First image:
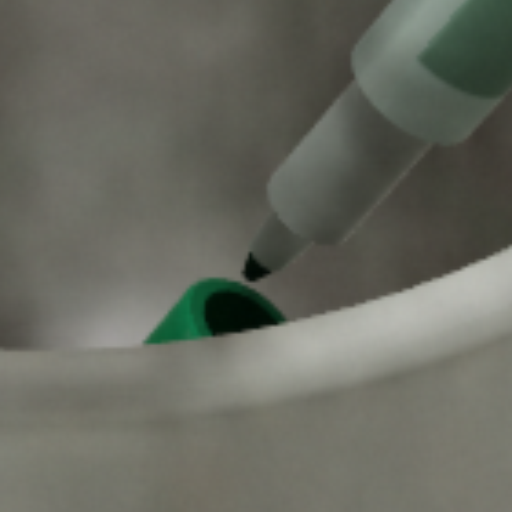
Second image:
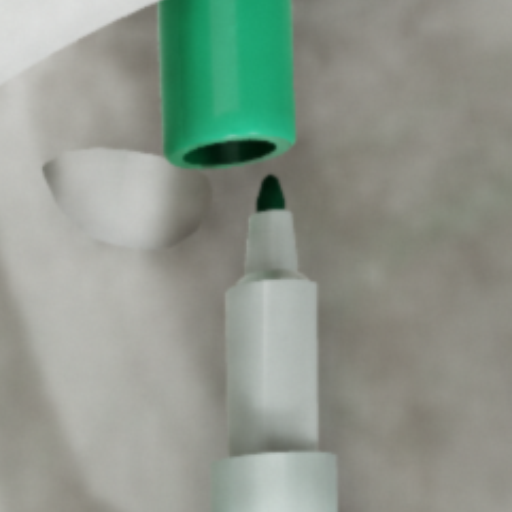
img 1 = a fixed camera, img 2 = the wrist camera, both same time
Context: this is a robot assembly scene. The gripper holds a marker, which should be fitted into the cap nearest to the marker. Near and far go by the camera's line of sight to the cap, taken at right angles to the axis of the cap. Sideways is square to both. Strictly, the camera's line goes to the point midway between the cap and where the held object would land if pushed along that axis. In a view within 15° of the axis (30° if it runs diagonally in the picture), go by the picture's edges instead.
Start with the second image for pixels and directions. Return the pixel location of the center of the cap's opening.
(229, 152)
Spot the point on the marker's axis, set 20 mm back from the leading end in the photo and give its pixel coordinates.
(272, 440)
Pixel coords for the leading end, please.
(270, 174)
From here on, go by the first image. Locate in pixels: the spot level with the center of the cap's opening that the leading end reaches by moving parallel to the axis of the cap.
(231, 296)
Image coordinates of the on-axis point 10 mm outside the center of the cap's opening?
(319, 244)
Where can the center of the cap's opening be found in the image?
(244, 328)
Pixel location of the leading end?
(246, 278)
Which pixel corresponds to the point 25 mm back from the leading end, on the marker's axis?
(442, 56)
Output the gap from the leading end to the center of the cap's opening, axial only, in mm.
2.1 mm
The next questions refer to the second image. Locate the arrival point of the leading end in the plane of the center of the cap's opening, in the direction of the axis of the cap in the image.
(269, 146)
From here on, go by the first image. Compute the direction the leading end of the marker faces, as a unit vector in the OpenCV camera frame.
[-0.45, 0.62, 0.64]
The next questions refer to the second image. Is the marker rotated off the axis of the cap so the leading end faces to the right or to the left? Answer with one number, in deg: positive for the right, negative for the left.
1
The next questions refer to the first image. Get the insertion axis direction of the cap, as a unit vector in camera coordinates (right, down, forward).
[-0.46, 0.63, 0.62]
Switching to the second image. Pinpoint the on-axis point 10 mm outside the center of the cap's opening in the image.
(233, 286)
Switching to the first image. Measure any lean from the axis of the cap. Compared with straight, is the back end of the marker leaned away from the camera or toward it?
Toward the camera
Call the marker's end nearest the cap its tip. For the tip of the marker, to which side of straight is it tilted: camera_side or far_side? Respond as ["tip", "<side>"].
["tip", "far_side"]
